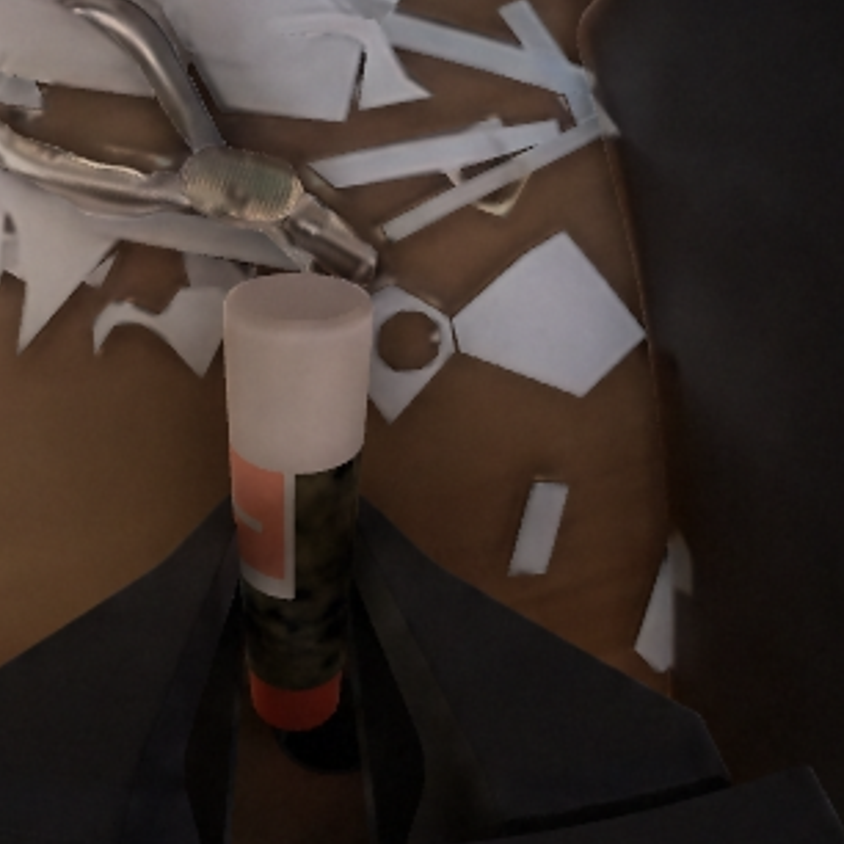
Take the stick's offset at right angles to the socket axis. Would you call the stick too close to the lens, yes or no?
No

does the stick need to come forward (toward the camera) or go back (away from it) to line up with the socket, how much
forward, 5.2 mm

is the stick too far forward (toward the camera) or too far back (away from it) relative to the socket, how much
too far back, 5.2 mm

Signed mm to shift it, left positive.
-7.3 mm

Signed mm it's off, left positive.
7.3 mm

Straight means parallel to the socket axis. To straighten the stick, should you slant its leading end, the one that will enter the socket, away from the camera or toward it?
away

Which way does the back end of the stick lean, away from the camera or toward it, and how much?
Away from the camera, 4 degrees.

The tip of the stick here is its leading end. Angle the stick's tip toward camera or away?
away
